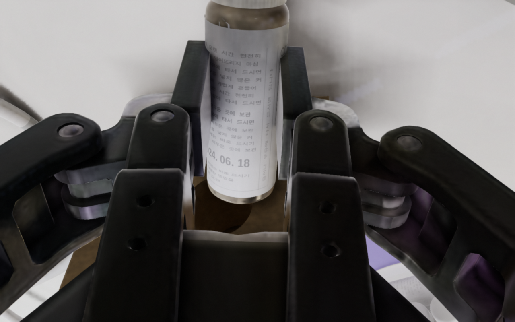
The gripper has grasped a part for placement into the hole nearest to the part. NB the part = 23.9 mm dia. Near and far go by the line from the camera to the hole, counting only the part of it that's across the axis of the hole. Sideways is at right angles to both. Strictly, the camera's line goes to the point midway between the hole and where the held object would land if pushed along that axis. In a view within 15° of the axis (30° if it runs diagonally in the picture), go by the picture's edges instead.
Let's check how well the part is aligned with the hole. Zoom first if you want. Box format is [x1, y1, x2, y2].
[70, 0, 390, 320]
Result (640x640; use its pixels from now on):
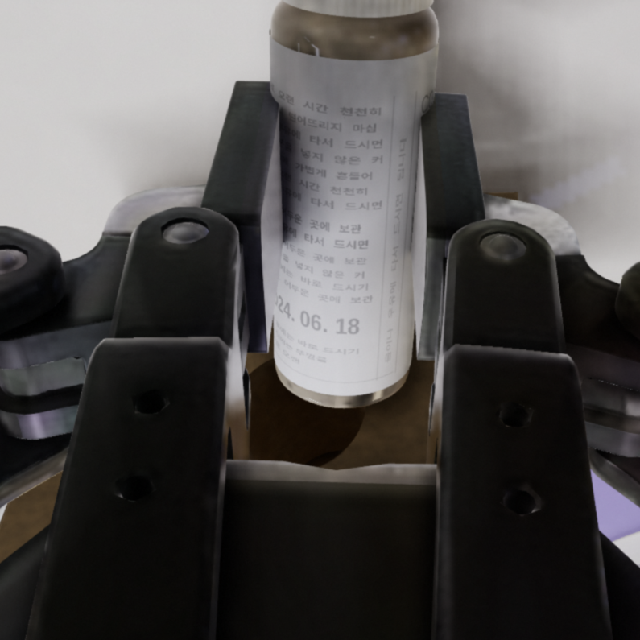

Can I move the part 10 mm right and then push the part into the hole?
Not yet. That move goes the wrong way. Swing the part's rear end 18° left and 15° toward the camera, pivoting on its leading end. Shift the part 10 mm left. Then guide it straight in.
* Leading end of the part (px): (342, 371)
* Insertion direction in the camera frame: [0.17, 0.59, 0.79]
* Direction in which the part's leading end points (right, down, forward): [-0.05, 0.83, 0.55]
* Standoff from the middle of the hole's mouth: 5 mm
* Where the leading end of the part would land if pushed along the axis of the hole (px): (348, 387)
